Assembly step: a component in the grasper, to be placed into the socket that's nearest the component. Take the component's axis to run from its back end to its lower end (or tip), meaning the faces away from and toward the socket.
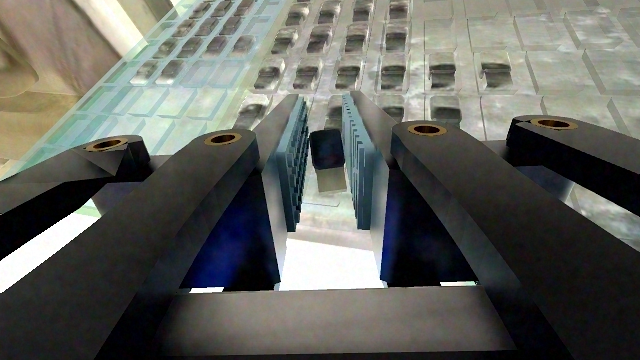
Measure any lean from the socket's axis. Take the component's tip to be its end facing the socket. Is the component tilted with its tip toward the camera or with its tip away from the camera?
It's tilted 15.0° with its tip away from the camera.
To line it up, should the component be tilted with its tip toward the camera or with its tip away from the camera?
Tilt it 15.0° with its tip toward the camera.
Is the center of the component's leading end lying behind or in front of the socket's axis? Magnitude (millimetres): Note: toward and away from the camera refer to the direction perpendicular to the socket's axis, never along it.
0.5 mm in front
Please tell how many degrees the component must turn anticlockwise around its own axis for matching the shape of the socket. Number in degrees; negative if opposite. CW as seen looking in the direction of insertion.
-17.3
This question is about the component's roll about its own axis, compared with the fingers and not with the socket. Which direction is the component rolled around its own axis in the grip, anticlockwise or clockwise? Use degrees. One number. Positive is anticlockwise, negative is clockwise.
+5.5
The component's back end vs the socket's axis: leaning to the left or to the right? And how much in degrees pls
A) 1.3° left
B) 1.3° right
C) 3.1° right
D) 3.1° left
C
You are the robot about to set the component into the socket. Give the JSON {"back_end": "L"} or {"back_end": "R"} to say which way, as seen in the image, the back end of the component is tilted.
{"back_end": "R"}
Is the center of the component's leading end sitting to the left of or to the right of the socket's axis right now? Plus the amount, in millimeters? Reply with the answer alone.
2.5 mm right
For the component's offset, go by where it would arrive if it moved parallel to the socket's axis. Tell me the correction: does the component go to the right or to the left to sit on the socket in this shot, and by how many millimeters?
To the left, 2.5 millimeters
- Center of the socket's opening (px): [324, 172]
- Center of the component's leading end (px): [328, 164]
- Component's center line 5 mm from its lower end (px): [328, 159]
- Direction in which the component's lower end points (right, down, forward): [0.06, 0.32, 0.95]
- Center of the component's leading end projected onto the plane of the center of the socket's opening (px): [330, 171]
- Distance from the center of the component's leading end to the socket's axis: 2.6 mm
